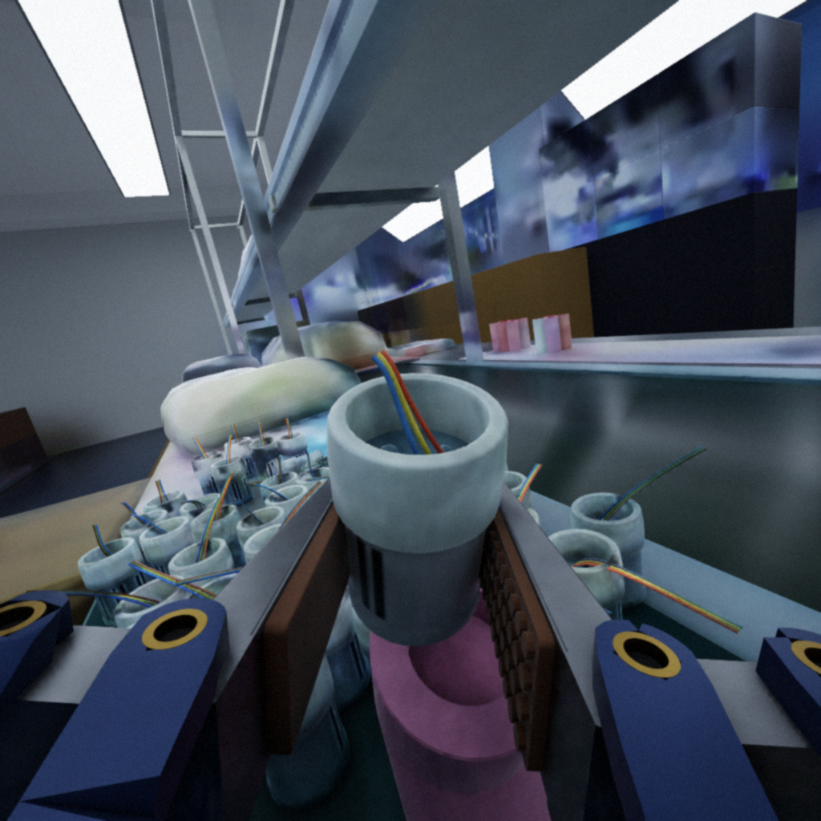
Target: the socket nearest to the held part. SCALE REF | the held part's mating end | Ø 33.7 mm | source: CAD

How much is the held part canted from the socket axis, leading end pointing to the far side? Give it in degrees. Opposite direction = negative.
-3

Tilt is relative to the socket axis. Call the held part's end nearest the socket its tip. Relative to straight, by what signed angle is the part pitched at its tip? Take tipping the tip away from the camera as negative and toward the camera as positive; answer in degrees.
+3°

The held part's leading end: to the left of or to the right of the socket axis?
left

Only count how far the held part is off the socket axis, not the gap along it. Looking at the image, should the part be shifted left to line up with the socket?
No

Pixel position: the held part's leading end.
(414, 581)

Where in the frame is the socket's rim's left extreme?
(407, 630)

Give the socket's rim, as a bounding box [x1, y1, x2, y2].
[407, 586, 521, 705]

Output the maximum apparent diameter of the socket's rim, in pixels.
123

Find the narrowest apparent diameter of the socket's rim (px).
109

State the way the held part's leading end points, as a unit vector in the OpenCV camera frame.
[-0.01, 0.86, 0.51]

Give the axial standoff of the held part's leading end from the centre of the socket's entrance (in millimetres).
30

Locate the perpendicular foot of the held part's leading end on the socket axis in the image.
(472, 581)

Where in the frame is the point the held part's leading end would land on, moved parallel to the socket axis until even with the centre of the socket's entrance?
(413, 638)

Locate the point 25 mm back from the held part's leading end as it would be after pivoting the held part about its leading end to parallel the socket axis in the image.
(415, 517)

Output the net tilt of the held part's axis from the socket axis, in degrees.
3
